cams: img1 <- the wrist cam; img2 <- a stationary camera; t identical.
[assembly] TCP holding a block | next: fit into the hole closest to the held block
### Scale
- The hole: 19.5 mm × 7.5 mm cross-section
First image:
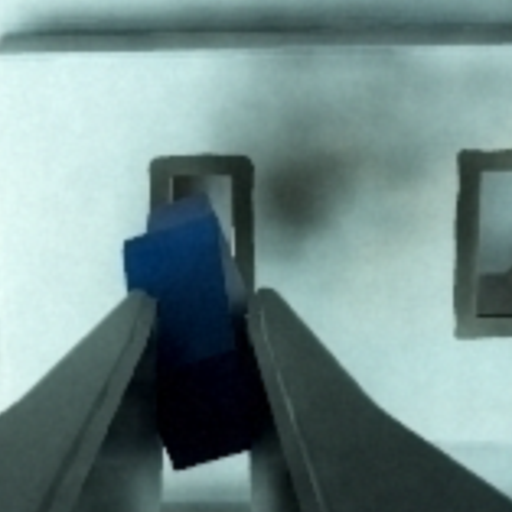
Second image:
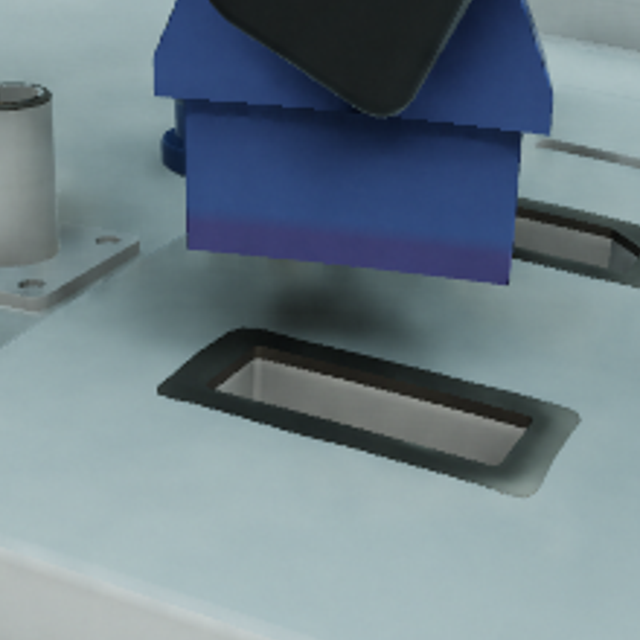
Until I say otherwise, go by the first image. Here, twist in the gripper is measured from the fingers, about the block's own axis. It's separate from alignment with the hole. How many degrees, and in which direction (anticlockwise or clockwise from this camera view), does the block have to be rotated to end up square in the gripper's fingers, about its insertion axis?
19°, clockwise
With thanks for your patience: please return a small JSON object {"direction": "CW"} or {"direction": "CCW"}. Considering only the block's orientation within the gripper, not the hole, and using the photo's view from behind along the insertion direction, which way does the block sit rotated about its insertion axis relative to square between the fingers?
{"direction": "CCW"}
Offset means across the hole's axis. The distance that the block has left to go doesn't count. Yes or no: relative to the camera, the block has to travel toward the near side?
No
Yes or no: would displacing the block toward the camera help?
No
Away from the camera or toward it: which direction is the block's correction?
Away from the camera.
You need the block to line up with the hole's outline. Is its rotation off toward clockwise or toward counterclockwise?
It's off toward counterclockwise.
